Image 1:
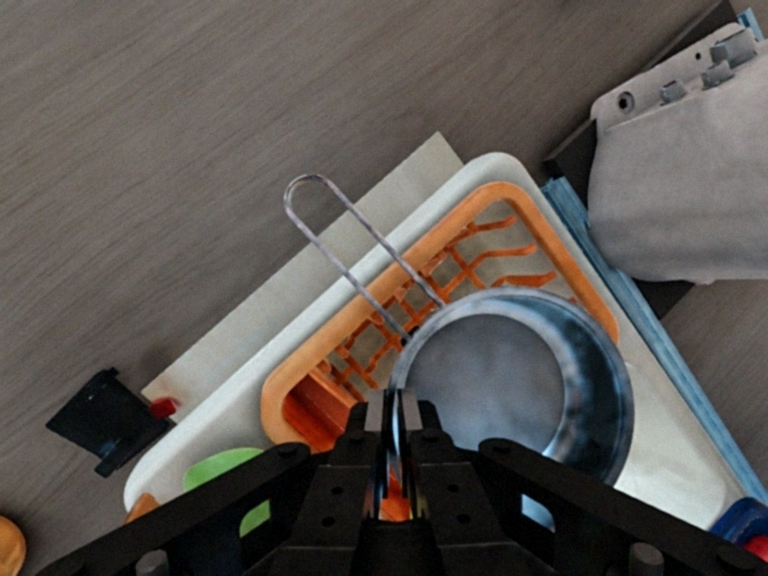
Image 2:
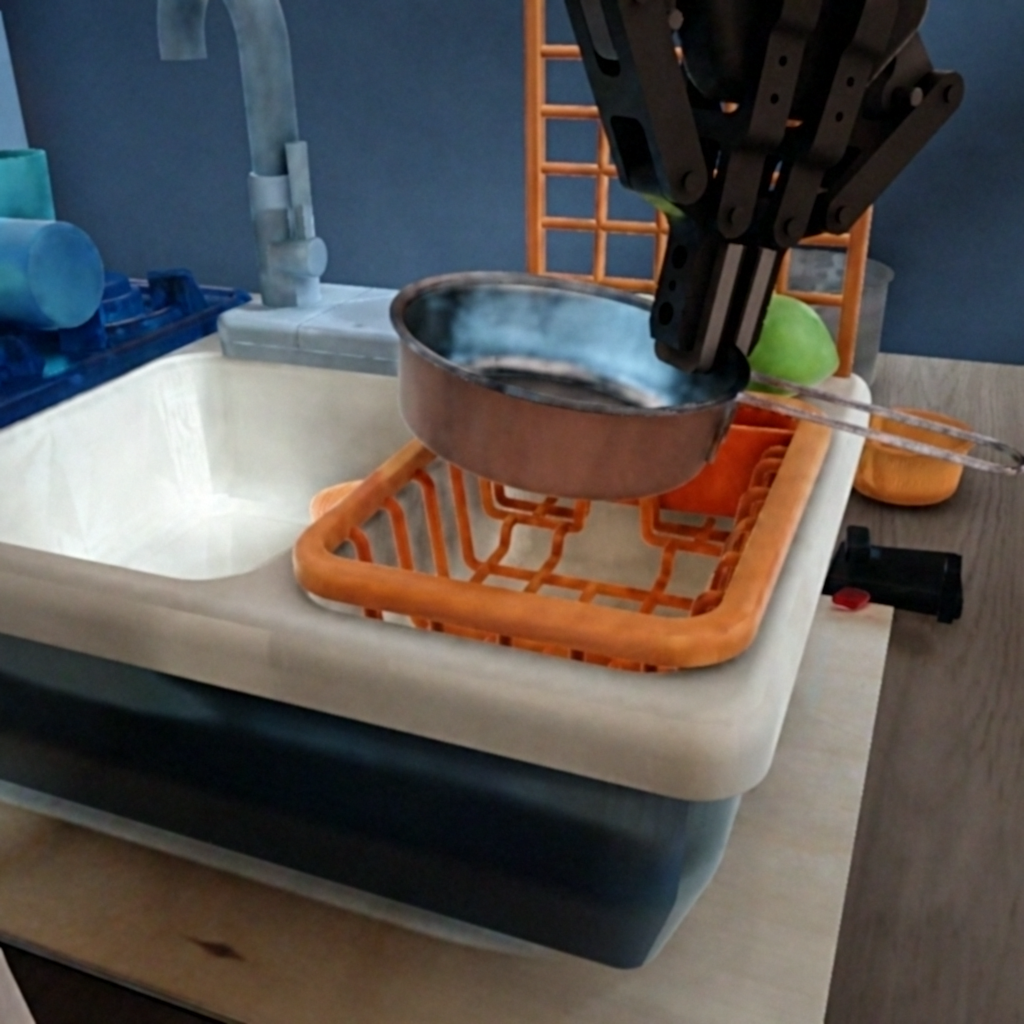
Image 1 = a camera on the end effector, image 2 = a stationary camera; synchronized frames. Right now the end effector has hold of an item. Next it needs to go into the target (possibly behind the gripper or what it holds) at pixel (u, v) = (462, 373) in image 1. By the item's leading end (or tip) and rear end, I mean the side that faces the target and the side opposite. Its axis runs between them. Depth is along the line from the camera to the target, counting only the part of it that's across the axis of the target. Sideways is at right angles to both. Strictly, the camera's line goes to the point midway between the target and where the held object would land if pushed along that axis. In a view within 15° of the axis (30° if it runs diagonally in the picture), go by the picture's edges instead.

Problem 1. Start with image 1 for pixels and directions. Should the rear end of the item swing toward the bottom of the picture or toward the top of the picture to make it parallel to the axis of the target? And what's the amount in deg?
1° down

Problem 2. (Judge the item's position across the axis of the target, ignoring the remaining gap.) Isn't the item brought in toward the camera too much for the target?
No

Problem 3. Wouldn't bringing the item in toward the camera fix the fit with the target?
Yes

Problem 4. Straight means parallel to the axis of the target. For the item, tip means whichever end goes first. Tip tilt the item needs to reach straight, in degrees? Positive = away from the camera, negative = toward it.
-11°

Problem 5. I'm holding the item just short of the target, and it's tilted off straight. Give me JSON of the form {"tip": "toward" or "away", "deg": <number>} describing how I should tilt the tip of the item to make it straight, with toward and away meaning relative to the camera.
{"tip": "toward", "deg": 11}
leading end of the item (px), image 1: x=485, y=396
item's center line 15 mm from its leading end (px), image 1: x=498, y=405
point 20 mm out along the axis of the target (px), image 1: x=483, y=388
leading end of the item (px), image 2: x=551, y=430
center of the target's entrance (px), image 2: x=586, y=466
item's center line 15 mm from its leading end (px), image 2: x=561, y=381
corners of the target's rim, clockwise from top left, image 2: x=294, y=548, x=511, y=372, x=808, y=404, x=713, y=626
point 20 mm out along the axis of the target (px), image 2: x=587, y=400
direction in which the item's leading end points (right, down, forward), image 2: [-0.16, 0.86, 0.48]
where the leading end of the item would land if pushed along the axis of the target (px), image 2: x=551, y=461
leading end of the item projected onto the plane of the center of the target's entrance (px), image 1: x=475, y=388
